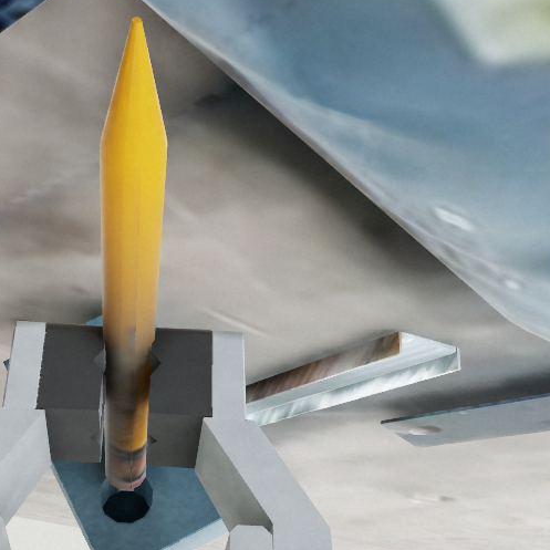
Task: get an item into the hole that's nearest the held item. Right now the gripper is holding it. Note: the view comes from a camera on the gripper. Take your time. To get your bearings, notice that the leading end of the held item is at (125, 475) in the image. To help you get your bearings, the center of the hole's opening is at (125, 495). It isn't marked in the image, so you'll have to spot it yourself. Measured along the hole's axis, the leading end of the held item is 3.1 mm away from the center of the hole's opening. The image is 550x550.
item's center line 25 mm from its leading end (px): (127, 415)
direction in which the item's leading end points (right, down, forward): [-0.02, 0.57, 0.82]
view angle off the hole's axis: 10 deg
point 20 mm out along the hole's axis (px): (125, 475)
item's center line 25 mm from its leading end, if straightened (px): (125, 446)
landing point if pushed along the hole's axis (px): (125, 478)
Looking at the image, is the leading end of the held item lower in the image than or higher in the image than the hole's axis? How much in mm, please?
4 mm higher
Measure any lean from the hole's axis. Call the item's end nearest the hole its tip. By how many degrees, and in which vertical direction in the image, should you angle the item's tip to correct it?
14° up
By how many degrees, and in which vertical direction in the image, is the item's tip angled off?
14° down
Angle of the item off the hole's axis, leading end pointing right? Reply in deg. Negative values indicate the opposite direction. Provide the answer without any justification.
-1
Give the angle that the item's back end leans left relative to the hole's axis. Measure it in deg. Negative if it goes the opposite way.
-1
